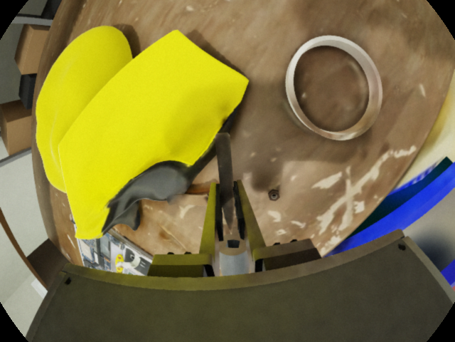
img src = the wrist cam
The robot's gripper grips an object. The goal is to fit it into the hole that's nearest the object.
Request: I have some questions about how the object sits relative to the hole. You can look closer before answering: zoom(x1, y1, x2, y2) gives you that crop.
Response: zoom(200, 190, 300, 290)
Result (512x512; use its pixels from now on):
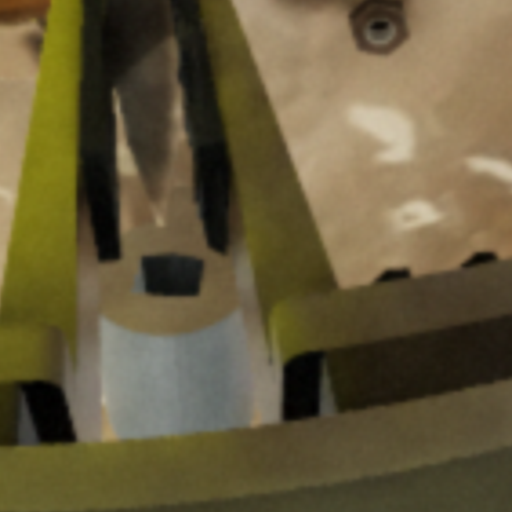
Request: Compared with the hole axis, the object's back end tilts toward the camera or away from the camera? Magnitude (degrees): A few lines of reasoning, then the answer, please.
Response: If it were straight, the object would be seen about 50° from end-on
It's seen about 34° from end-on
Its back end leans 50 - 34 = 16° toward the camera, so its leading end points away from the camera
Answer: Toward, 16 deg
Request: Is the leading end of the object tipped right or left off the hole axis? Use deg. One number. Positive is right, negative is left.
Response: 0
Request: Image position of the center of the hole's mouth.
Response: (169, 274)
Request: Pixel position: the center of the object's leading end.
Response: (159, 208)
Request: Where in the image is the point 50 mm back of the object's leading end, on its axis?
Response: (143, 33)
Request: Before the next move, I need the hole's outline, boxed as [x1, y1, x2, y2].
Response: [132, 253, 204, 296]
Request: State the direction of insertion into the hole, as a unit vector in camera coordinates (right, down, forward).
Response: [0.08, 0.93, 0.35]
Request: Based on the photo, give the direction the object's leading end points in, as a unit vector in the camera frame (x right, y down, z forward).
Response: [0.07, 0.80, 0.60]
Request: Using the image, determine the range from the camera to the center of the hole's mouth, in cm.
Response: 19.8 cm
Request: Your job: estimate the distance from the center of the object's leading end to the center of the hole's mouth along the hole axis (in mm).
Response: 16.9 mm
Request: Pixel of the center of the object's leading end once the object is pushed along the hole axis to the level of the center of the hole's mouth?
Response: (165, 269)
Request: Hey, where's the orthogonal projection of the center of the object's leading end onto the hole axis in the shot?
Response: (163, 214)
